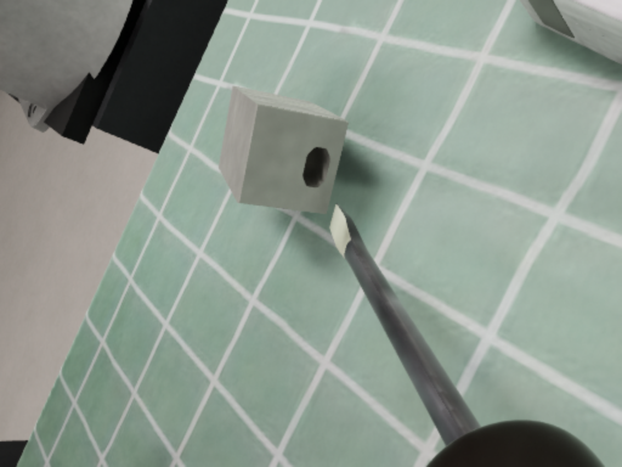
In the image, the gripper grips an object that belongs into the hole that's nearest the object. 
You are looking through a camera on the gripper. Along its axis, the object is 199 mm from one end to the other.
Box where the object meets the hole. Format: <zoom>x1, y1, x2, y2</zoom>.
<zoom>270, 90, 430, 250</zoom>
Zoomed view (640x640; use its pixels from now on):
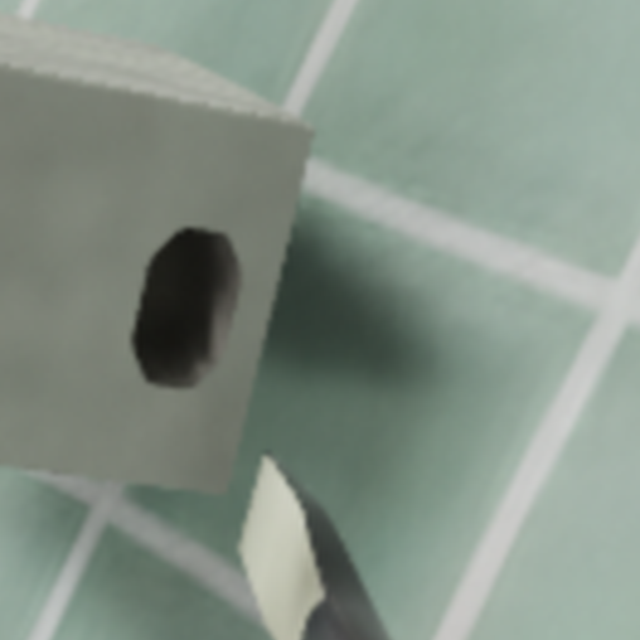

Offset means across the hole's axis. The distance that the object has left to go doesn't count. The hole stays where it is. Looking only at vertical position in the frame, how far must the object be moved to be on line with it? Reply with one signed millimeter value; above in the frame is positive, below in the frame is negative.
+9.1 mm

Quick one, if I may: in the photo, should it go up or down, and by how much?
Up, 9.1 mm

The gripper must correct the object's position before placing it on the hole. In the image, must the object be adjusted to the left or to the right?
To the right

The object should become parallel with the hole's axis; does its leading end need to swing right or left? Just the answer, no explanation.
left

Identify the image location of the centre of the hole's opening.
[187, 309]

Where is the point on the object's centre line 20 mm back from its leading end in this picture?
[317, 604]

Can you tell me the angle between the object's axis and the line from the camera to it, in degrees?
23°

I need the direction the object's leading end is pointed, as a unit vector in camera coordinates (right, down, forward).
[-0.16, -0.36, 0.92]

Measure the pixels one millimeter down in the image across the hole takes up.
12.0

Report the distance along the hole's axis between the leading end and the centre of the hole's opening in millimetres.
20.7 mm

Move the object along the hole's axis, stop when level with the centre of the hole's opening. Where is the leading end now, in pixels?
[174, 418]

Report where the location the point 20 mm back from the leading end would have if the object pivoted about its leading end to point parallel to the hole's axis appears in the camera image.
[356, 604]
